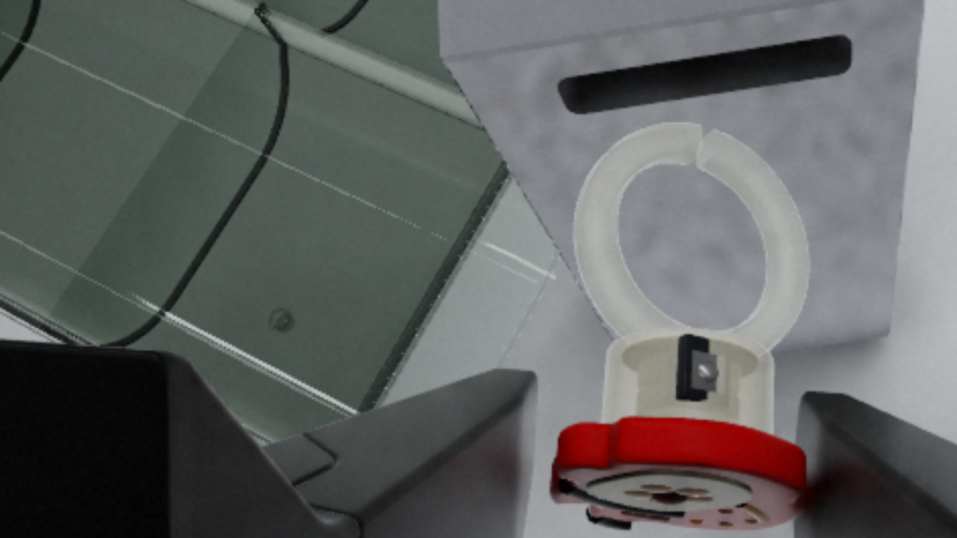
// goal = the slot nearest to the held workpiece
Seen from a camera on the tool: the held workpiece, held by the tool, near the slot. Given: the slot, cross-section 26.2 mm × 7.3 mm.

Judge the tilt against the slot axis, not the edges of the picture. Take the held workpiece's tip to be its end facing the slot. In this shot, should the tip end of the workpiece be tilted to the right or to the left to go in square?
It should be tilted to the left.

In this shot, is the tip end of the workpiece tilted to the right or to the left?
It's tilted to the right.

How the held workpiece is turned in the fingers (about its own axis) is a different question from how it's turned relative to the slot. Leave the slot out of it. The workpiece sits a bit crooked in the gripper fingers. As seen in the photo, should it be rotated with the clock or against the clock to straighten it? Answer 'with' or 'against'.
against

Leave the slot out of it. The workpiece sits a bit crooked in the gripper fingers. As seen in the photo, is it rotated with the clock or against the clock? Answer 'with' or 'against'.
with

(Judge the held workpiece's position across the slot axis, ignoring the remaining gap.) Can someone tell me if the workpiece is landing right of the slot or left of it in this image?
It's landing left of it.

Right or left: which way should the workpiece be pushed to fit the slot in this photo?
It should be pushed to the right.

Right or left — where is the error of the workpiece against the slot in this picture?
Left

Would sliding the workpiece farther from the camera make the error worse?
Yes

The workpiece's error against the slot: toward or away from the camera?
Away

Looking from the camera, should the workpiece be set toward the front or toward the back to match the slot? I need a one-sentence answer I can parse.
It should be set toward the front.

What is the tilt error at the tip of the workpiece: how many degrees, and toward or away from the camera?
1.7° away from the camera

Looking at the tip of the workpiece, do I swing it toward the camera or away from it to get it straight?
Toward

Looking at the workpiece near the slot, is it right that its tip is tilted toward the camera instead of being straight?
No

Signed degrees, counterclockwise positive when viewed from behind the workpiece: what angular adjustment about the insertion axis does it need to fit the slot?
+35.3

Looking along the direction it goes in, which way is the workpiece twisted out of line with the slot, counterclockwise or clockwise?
It's twisted 35.3° clockwise out of line.

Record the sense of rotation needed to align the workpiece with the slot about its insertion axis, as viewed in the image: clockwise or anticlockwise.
anticlockwise
